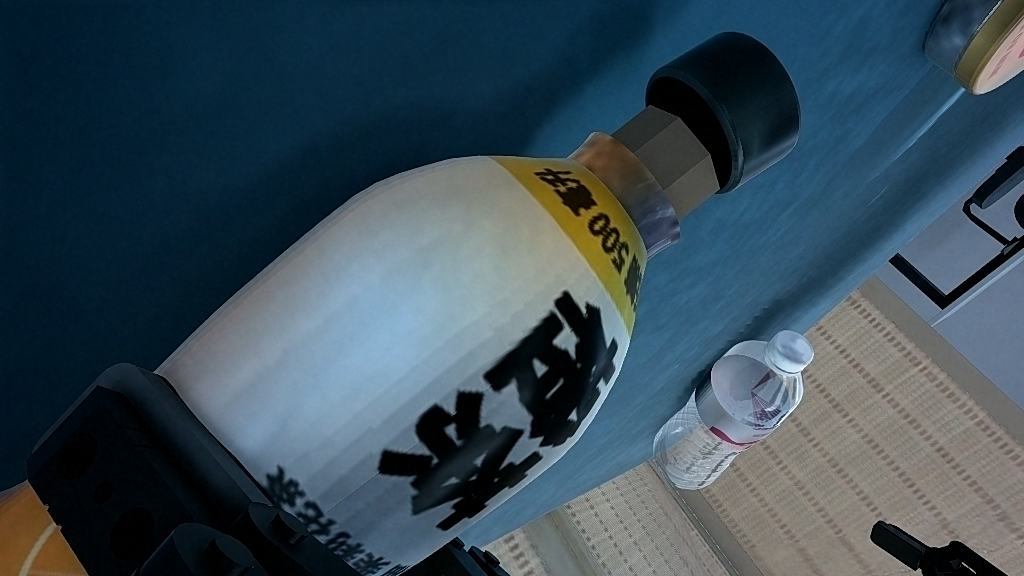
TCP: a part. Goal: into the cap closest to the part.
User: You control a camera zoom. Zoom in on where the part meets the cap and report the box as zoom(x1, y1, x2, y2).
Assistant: zoom(280, 0, 790, 510)
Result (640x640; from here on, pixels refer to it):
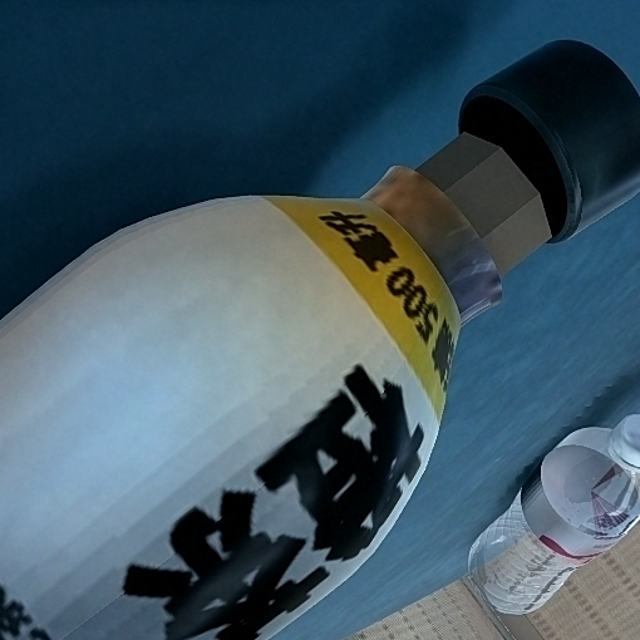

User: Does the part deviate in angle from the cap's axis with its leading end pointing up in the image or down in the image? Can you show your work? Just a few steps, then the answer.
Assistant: Leading end at (500, 192)
50 mm back along its center line: (270, 373)
If it were straight, that would be at (254, 347)
The difference has a component of 31.0 px down in the image
At about 6.1 px/mm, that's 31.0 / 6.1 = 5.1 mm
Its tail end leans asin(5.1 / 50) = 6° that way, so its leading end points up in the image
Final answer: up

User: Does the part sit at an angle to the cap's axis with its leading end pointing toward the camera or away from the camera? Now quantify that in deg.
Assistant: toward, 4°

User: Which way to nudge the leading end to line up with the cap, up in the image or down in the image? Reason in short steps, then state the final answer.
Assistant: Leading end at (500, 192), cap at (510, 170)
Gap along the axis ≈ 2.0 mm
Pushed straight in, it lands at (509, 186)
Its miss has a component of 13.4 px down in the image
Scale that way ≈ 5.91 px/mm
Offset = 13.4 / 5.91 = 2.3 mm
Final answer: up

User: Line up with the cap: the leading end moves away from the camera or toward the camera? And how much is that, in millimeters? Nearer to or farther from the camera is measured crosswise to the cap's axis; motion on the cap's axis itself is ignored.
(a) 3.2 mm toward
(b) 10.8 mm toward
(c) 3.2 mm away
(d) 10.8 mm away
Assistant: a
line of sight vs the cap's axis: 62°
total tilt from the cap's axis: 7°
